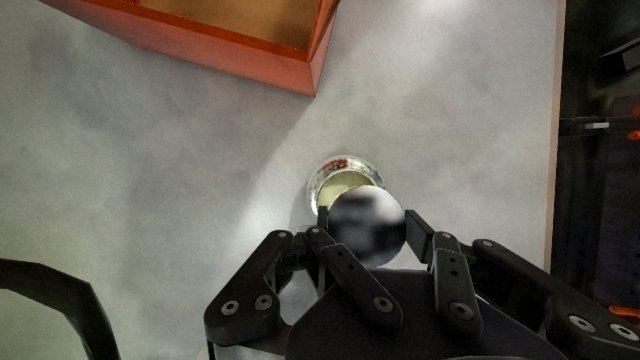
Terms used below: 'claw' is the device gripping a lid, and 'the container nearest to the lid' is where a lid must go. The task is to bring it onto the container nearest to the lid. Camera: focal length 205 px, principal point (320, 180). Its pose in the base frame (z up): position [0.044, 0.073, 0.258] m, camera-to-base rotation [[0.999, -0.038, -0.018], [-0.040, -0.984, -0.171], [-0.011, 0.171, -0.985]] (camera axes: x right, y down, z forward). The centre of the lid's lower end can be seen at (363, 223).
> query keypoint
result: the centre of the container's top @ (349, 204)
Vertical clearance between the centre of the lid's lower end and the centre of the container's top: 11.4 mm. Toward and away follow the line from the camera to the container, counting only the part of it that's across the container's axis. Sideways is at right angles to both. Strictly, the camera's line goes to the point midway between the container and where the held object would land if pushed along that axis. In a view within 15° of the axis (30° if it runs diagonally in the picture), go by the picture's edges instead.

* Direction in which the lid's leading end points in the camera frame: [0.02, 0.07, 1.00]
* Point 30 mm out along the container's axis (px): (355, 216)
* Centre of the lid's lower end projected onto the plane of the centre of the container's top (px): (360, 218)

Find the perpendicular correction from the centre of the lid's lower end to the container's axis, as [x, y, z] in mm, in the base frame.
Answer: [-9.3, 13.7, 0.0]

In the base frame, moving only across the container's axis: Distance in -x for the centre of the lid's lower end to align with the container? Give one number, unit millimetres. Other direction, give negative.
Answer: 9.3

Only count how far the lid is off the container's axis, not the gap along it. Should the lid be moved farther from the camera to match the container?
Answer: No

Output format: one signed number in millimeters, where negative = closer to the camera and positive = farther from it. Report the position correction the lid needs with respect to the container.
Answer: -16.3

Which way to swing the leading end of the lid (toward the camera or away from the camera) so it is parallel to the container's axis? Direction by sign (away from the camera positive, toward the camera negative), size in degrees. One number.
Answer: -13
